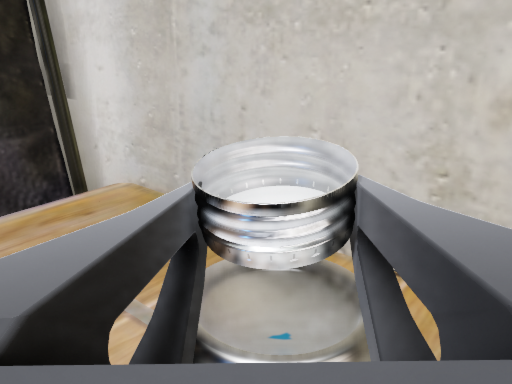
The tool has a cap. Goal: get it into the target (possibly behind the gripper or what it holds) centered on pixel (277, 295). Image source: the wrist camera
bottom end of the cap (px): [277, 226]
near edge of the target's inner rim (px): [276, 353]
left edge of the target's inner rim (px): [193, 293]
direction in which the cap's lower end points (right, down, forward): [0.07, 0.89, 0.45]

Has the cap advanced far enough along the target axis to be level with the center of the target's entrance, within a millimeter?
no
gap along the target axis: 19.8 mm
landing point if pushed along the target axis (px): [276, 294]

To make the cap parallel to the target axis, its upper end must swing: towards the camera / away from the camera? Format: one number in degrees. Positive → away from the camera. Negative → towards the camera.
+7
